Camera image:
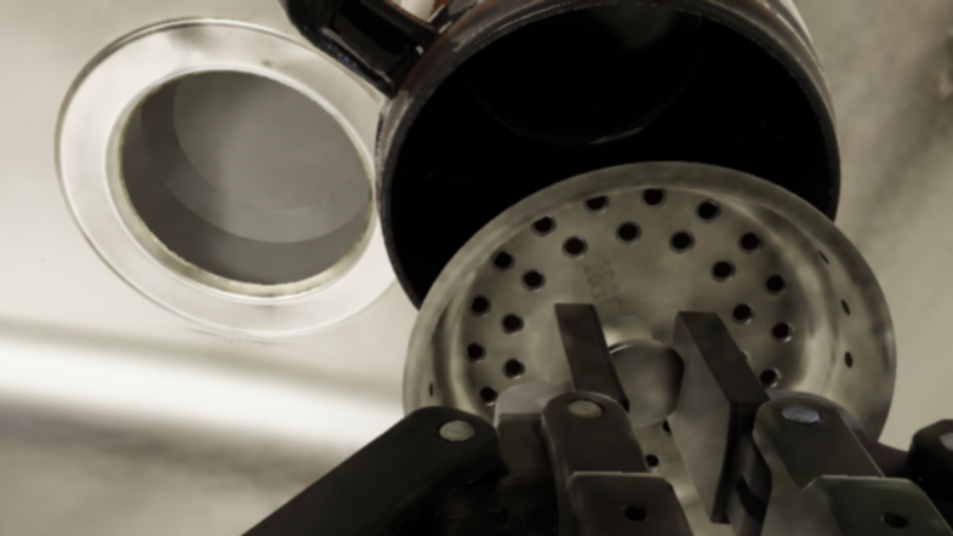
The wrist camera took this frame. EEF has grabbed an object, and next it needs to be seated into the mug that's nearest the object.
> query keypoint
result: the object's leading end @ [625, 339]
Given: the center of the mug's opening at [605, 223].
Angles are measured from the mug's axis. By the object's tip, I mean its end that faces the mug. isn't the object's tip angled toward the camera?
no

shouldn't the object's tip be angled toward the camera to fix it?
yes

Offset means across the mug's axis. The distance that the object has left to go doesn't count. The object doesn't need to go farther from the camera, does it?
No, it doesn't.

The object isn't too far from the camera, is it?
Yes, it is.

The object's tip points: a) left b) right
a
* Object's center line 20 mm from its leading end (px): [640, 394]
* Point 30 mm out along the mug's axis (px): [620, 326]
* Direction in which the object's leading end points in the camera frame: [0.05, -0.49, 0.87]
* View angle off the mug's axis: 34°
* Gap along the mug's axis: 10.3 mm
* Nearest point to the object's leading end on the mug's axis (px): [610, 255]
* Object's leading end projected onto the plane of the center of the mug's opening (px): [620, 306]
